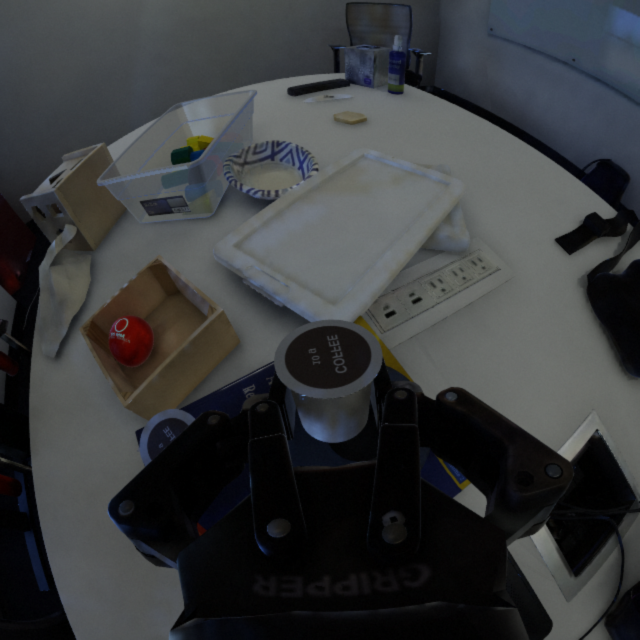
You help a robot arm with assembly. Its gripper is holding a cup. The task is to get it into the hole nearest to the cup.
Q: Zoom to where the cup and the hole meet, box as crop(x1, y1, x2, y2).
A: crop(220, 300, 440, 520)
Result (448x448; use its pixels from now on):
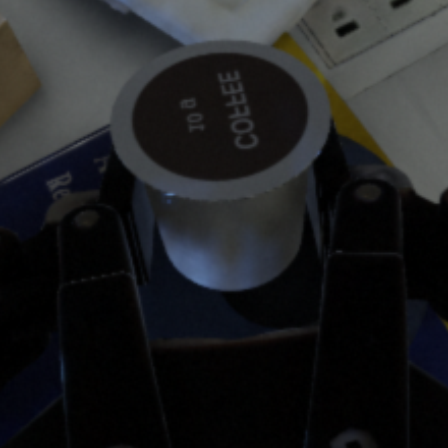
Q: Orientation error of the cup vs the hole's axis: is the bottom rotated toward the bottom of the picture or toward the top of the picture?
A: down
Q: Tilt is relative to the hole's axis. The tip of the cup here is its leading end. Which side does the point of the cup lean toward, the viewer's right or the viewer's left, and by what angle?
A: The viewer's right, 2°
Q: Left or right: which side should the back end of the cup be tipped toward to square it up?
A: Right
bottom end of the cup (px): (232, 231)
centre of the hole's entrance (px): (282, 261)
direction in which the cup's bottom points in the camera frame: [0.09, 0.77, 0.63]
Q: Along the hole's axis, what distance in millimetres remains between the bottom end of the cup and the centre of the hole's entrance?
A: Hard to tell from nearly end-on: roughly 24 to 46 mm. A side view would help.
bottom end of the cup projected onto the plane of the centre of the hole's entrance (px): (234, 261)
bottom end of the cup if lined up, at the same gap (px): (290, 231)
